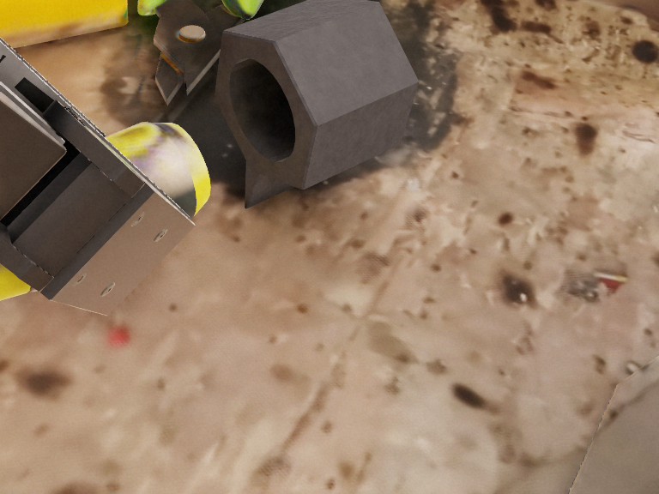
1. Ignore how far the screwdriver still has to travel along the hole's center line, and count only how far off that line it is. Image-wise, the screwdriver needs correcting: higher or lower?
Higher
